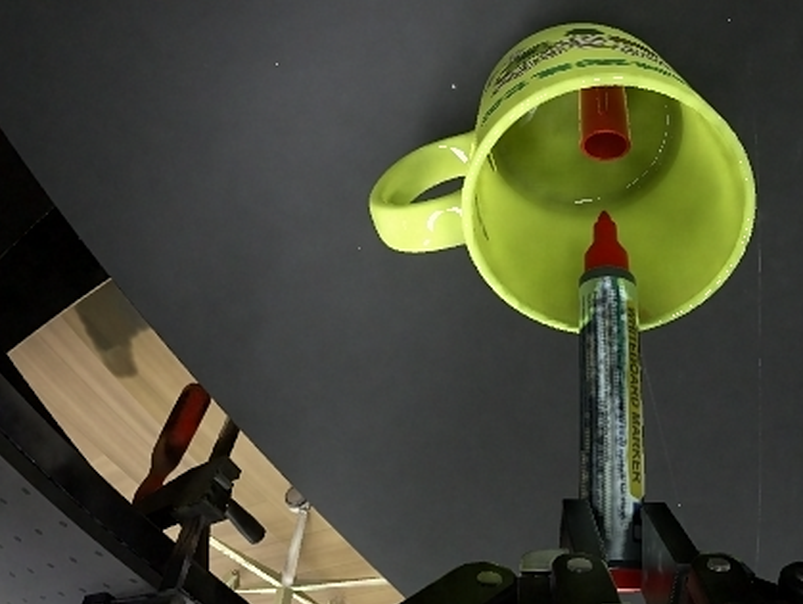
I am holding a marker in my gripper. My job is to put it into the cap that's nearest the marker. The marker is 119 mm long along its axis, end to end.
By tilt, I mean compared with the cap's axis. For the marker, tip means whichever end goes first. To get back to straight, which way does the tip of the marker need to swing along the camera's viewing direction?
Toward the camera
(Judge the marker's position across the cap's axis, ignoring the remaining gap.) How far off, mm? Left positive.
1.8 mm
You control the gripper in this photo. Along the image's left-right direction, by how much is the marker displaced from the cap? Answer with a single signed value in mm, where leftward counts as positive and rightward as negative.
+1.8 mm
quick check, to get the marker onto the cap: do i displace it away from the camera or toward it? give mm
away from the camera, 2.5 mm
